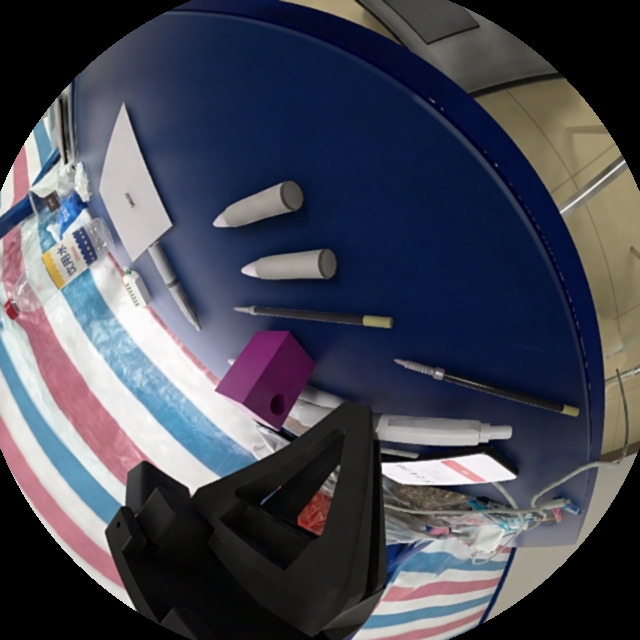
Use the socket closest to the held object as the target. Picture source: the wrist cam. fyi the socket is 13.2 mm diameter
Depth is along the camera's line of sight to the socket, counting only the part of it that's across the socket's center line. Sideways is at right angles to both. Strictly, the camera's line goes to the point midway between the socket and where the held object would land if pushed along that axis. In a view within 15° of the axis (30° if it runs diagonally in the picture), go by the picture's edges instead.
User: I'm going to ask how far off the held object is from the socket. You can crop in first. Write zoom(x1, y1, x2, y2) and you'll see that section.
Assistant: zoom(240, 360, 340, 460)
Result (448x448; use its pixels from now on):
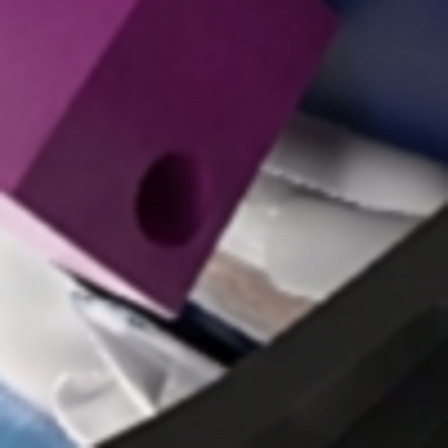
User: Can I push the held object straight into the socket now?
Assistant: Not yet. Swing the held object's tail end 4 degrees down in the image and 3 degrees toward the camera, pivoting on its leading end. Move the held object 1 mm up in the image and 2 mm toward the camera. Then guide it straight in.
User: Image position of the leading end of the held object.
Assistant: (295, 244)
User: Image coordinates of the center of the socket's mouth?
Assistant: (175, 199)
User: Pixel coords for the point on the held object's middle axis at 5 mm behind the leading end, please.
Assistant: (329, 251)
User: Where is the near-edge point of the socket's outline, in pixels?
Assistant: (137, 186)
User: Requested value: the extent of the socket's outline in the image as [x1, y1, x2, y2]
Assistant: [135, 149, 212, 248]
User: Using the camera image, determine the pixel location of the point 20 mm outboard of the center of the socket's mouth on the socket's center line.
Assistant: (289, 235)
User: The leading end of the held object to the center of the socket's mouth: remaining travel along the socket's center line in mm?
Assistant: 20 mm
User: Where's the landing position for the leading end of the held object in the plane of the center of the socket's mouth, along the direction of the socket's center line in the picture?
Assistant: (184, 208)
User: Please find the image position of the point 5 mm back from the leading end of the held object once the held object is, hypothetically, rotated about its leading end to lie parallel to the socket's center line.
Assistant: (327, 254)
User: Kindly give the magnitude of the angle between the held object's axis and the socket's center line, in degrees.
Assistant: 5 degrees
